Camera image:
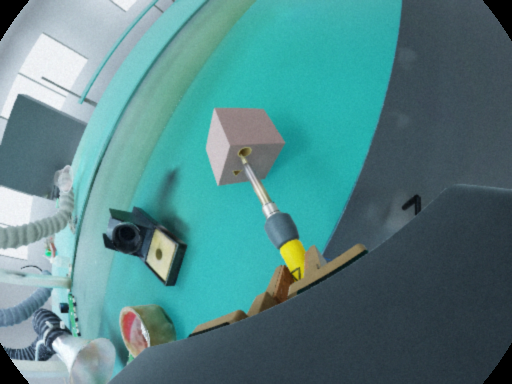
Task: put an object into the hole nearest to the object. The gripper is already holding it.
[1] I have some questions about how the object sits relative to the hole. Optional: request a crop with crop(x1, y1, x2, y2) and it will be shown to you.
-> crop(190, 110, 290, 210)
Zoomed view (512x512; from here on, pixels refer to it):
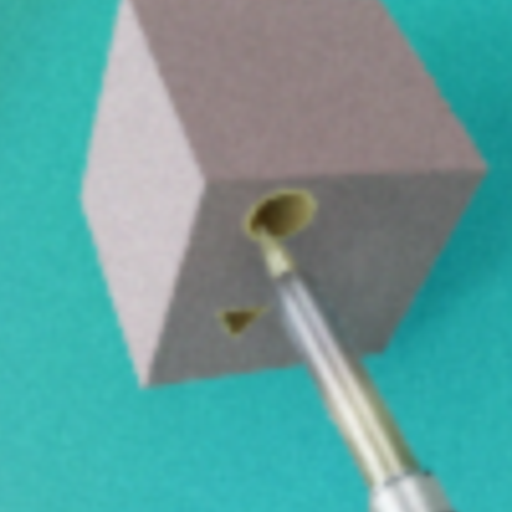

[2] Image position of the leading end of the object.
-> (259, 226)

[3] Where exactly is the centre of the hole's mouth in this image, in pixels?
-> (280, 216)

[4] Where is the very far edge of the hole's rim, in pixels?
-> (287, 233)

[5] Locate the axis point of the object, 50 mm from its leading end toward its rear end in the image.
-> (382, 455)

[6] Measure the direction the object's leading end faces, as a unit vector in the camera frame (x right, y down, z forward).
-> [-0.39, -0.75, 0.54]

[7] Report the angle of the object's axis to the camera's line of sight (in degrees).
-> 46°

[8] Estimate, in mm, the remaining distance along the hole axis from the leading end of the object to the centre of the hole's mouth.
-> 1.1 mm

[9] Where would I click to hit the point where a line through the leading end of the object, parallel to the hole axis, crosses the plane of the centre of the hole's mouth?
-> (257, 221)

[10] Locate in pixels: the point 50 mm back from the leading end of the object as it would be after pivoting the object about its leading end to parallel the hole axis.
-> (372, 481)

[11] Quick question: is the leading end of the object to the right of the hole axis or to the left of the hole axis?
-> Left

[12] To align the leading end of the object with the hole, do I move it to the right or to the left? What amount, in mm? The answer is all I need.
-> Right, 3.9 mm

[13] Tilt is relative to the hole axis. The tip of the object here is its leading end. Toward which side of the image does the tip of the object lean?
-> Left

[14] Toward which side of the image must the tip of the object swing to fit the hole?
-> Right

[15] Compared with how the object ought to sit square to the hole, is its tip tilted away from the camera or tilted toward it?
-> Away from the camera
